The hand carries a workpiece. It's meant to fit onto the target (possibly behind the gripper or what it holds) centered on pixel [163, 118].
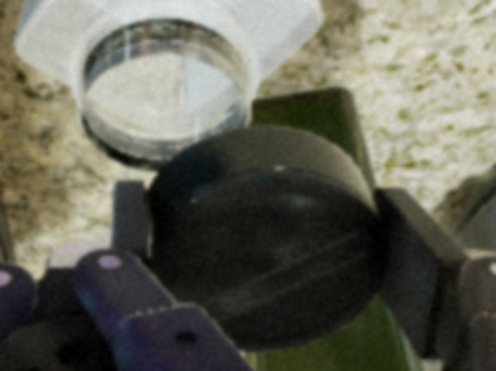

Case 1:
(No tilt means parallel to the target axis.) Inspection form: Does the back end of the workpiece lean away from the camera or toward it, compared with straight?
The back end leans 11.2° toward the camera.
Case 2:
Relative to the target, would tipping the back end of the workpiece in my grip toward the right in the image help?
No
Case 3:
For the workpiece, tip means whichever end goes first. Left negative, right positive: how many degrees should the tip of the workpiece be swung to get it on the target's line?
2.5°
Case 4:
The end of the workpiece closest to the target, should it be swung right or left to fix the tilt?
It should be swung right.
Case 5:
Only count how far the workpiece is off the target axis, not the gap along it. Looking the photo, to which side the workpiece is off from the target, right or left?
Right
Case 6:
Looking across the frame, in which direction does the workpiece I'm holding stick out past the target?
To the right.
